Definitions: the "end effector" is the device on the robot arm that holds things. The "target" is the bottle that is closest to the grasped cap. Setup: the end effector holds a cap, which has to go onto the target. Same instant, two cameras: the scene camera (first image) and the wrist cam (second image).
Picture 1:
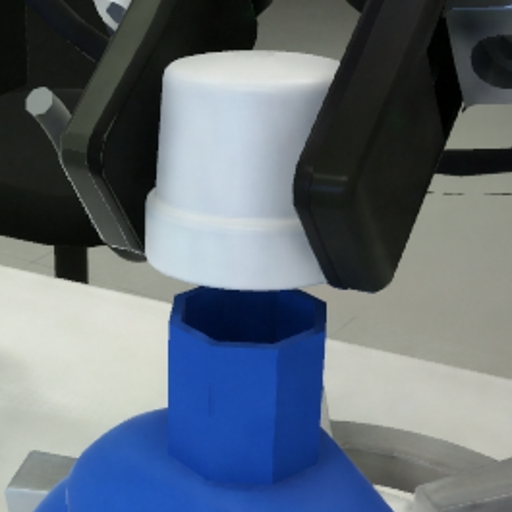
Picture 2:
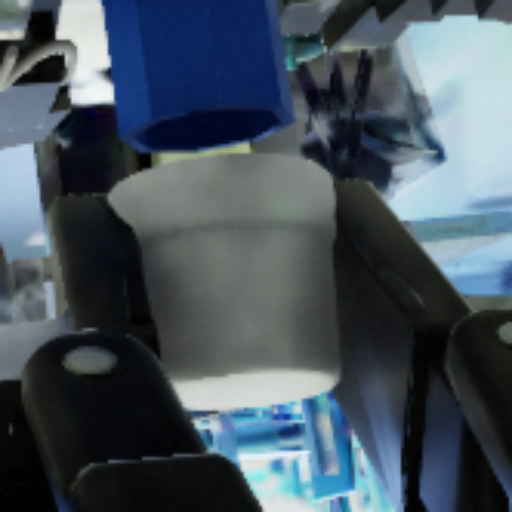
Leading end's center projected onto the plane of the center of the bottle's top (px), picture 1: (249, 311)
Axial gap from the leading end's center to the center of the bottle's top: 7.3 mm
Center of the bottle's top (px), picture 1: (248, 312)
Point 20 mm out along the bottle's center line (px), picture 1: (253, 156)
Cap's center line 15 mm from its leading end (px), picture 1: (255, 133)
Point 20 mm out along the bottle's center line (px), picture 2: (233, 302)
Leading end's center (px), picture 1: (251, 257)
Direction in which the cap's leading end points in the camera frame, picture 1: [0.01, 0.93, 0.36]
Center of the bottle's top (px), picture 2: (207, 130)
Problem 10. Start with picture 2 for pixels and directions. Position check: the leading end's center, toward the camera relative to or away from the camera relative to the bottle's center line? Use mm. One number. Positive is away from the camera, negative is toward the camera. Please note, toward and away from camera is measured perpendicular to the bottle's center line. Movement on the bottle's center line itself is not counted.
-0.1
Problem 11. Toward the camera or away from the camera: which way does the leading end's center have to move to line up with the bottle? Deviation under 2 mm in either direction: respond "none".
none
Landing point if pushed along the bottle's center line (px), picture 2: (208, 129)
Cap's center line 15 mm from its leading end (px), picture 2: (232, 320)
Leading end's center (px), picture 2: (217, 191)
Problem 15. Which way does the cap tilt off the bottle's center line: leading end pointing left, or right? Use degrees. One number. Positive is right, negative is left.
2
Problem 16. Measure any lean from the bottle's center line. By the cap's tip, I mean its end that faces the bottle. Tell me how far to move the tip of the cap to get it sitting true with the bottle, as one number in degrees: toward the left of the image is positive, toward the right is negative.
2°
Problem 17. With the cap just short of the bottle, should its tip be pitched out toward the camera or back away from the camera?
Out toward the camera
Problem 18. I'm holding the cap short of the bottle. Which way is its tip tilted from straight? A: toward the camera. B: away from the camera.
B
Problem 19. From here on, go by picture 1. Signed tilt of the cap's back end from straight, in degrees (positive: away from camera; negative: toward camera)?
+6°
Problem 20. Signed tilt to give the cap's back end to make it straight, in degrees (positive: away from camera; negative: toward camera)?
-6°
